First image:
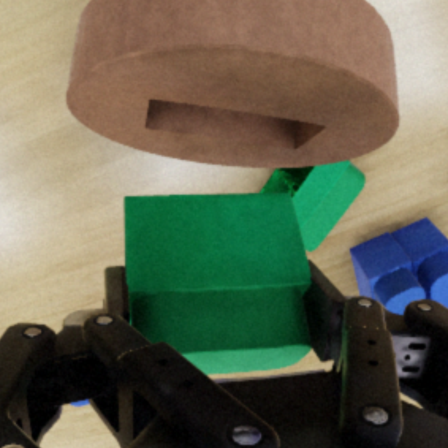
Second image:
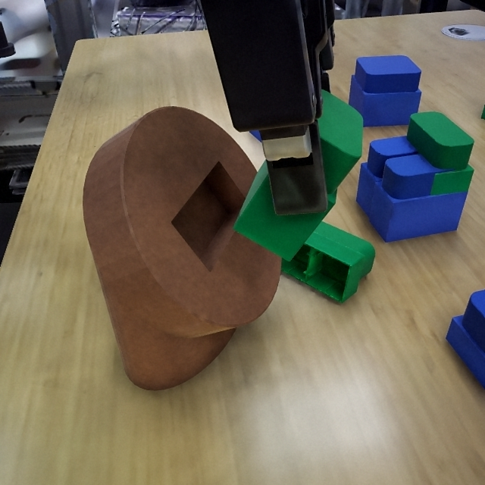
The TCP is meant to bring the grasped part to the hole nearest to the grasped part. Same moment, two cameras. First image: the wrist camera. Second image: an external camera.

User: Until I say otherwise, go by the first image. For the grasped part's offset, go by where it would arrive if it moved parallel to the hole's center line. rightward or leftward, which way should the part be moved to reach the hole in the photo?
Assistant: rightward
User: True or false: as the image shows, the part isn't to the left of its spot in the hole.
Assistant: False
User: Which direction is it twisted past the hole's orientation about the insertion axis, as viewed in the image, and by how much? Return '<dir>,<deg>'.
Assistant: counterclockwise,2
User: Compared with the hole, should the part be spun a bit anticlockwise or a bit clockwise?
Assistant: clockwise
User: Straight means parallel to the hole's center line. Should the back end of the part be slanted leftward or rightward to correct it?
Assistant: It should be slanted leftward.
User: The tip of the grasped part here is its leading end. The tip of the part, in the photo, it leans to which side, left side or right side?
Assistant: left
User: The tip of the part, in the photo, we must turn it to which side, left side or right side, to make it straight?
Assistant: right
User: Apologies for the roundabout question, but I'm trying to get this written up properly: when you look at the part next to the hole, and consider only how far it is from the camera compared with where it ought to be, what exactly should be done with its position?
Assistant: Move it closer to the camera
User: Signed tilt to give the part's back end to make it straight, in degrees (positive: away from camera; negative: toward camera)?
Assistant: +26°
